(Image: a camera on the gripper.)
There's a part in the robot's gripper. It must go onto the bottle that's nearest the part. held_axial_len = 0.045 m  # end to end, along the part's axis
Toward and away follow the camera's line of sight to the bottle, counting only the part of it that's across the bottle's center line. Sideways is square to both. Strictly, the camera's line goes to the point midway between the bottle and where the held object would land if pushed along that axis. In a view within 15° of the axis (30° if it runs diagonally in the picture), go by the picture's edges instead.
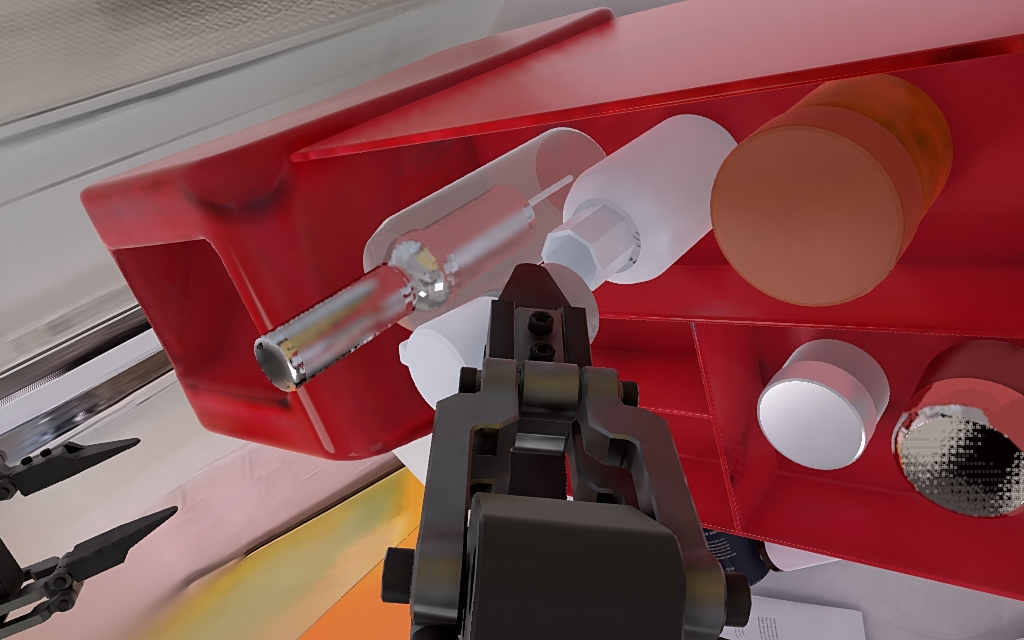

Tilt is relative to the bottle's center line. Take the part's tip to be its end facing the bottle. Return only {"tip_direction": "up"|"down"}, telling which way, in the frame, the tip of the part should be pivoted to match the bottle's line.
{"tip_direction": "up"}

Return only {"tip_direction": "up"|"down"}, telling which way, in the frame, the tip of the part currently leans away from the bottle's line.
{"tip_direction": "down"}

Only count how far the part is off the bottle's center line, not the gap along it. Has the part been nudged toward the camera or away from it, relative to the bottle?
Toward it

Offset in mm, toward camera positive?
3 mm

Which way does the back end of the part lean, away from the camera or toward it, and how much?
Away from the camera, 2 degrees.

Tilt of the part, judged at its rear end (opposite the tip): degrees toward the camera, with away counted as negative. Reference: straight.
-2°

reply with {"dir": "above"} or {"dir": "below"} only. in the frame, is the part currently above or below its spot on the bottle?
{"dir": "below"}

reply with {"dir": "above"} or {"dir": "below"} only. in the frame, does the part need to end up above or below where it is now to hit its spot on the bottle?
{"dir": "above"}

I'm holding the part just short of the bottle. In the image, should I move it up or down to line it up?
up
